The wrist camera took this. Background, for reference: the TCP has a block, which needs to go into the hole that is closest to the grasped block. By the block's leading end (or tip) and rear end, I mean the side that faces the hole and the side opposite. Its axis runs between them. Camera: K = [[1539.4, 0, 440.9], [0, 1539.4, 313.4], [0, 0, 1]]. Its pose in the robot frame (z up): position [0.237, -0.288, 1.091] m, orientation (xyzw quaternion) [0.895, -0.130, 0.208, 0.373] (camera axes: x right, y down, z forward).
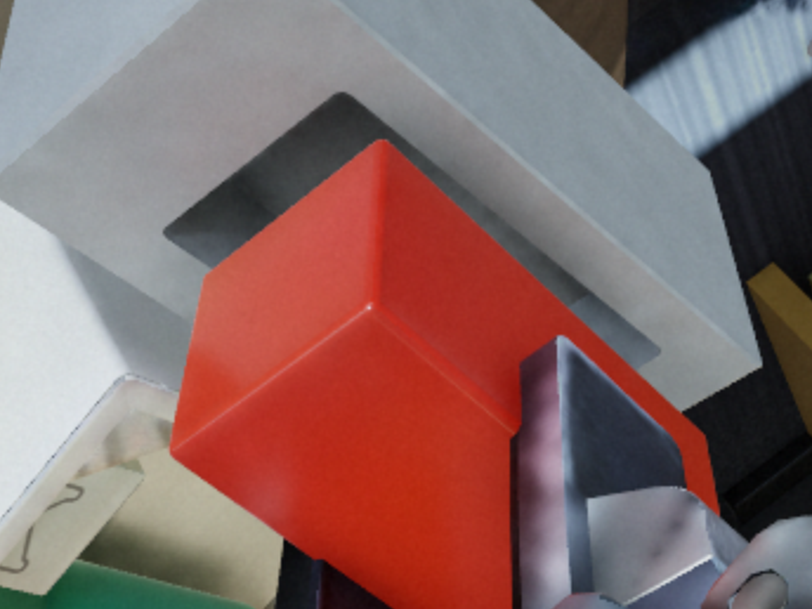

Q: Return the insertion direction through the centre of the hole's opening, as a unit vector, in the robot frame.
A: [0.42, 0.00, -0.91]
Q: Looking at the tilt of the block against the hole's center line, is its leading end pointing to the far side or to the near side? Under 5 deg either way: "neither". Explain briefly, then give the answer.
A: Leading end at (464, 357)
20 mm back along its center line: (468, 474)
If it were straight, that would be at (477, 489)
The difference has a component of 14.9 px to the near side
At about 5.51 px/mm, that's 14.9 / 5.51 = 2.7 mm
Its rear end leans asin(2.7 / 20) = 8° that way, so its leading end points to the far side
Final answer: Far side
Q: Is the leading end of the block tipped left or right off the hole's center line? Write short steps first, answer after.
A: Leading end at (464, 357)
20 mm back along its center line: (468, 474)
If it were straight, that would be at (477, 489)
The difference has a component of 8.0 px left
At about 9.01 px/mm, that's 8.0 / 9.01 = 0.9 mm
Its rear end leans asin(0.9 / 20) = 3° that way, so its leading end points right
Final answer: Right
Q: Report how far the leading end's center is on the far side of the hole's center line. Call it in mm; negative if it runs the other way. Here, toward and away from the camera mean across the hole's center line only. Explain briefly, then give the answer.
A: Leading end at (464, 357), hole at (425, 295)
Gap along the axis ≈ 11.4 mm
Pushed straight in, it lands at (458, 290)
Its miss has a component of 2.7 px to the near side
Scale that way ≈ 5.58 px/mm
Offset = 2.7 / 5.58 = 0.5 mm
Final answer: -0.5
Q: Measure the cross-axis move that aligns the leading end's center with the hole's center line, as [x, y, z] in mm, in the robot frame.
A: [-3.8, -0.4, -1.7]
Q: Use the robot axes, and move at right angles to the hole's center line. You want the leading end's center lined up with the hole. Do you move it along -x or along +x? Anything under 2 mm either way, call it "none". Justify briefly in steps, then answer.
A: Move right ≈ -4.2 mm, along [0.91, -0.02, 0.42]
Move to the far side ≈ 0.5 mm, along [-0.02, -1.00, -0.01]
x: -4.2 × 0.91 + 0.5 × -0.02 = -3.8 mm
Final answer: -x
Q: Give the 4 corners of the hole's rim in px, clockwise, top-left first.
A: (157, 232), (342, 88), (665, 352), (489, 457)
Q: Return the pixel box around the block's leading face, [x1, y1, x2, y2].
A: [198, 129, 709, 540]
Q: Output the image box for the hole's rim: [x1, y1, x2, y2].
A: [157, 88, 665, 457]
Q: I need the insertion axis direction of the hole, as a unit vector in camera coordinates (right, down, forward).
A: [-0.06, -0.72, 0.69]
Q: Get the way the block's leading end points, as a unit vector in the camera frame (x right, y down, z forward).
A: [-0.01, -0.62, 0.78]
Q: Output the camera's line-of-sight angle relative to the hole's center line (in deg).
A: 46 deg
